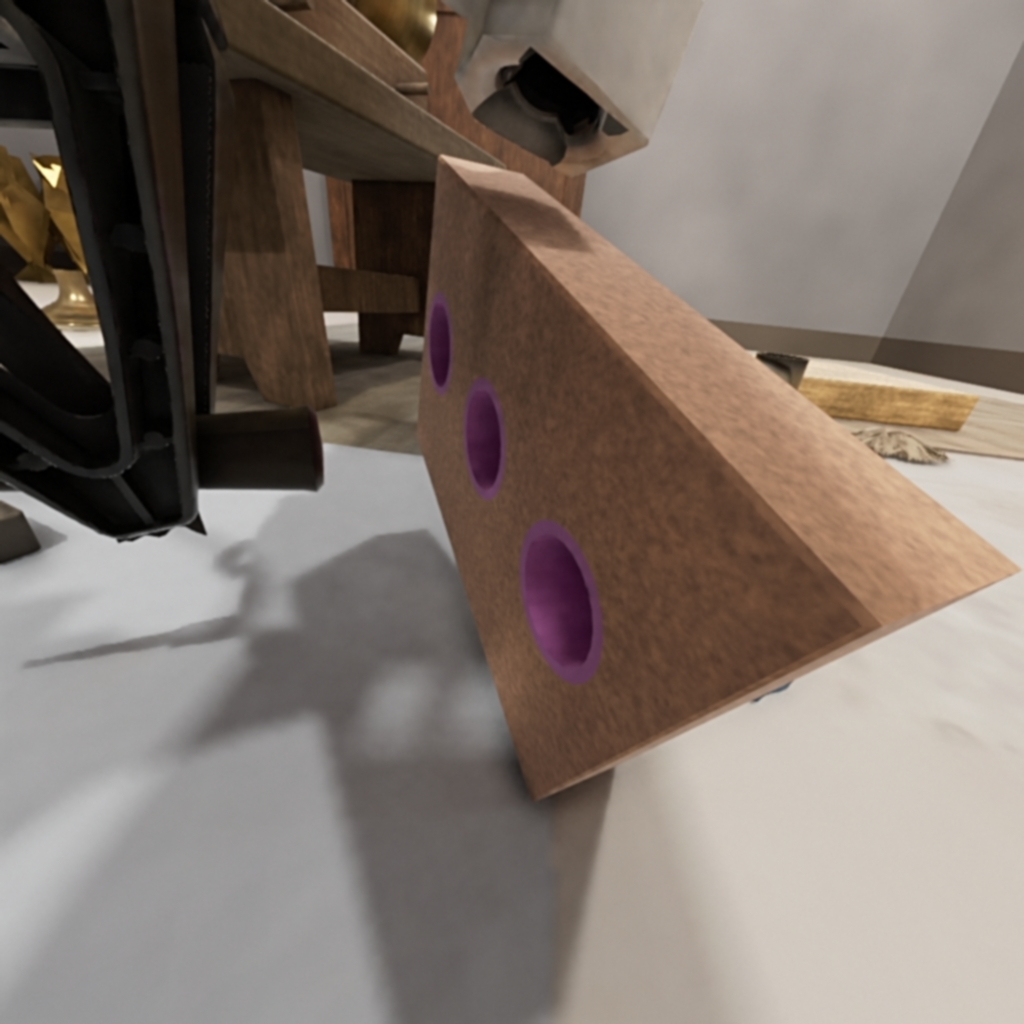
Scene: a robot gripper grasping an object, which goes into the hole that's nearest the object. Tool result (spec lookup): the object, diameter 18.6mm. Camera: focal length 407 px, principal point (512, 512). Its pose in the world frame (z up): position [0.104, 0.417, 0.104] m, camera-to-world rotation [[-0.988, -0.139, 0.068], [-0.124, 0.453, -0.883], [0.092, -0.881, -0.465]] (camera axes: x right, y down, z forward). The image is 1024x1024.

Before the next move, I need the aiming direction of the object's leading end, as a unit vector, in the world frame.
[-0.86, -0.51, -0.02]
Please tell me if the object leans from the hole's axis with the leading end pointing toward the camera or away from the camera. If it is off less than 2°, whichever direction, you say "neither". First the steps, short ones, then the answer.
If it were straight, the object would be seen about 91° from end-on
It's seen about 90° from end-on
Its rear end leans 91 - 90 = 1° toward the camera, so its leading end points away from the camera
Final answer: neither
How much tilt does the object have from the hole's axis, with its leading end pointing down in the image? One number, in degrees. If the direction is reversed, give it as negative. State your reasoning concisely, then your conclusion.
Leading end at (323, 448)
20 mm back along its center line: (212, 452)
If it were straight, that would be at (212, 454)
The difference has a component of 1.3 px up in the image
At about 5.17 px/mm, that's 1.3 / 5.17 = 0.3 mm
Its rear end leans asin(0.3 / 20) = 1° that way, so its leading end points down in the image
Final answer: 1
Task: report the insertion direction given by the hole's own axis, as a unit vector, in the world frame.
[-0.86, -0.51, 0.00]
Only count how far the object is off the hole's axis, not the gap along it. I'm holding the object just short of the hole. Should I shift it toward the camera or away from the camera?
I should shift it toward the camera.
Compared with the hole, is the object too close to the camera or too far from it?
Too far
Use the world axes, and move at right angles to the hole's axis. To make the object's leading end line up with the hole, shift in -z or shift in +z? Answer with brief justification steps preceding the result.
Move down in the image ≈ -0.2 mm, along [-0.17, 0.29, -0.94]
Move away from the camera ≈ -4.5 mm, along [0.48, -0.81, -0.33]
z: -0.2 × -0.94 + -4.5 × -0.33 = 1.7 mm
Final answer: +z
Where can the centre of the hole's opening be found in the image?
(481, 440)
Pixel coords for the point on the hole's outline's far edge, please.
(466, 441)
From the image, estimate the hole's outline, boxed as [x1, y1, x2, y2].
[466, 388, 500, 489]
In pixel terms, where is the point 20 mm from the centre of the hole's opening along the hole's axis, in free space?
(396, 444)
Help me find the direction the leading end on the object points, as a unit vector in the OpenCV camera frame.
[0.91, -0.10, 0.40]
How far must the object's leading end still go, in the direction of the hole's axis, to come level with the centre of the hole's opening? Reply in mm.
35.0 mm
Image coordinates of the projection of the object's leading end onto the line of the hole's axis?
(322, 447)
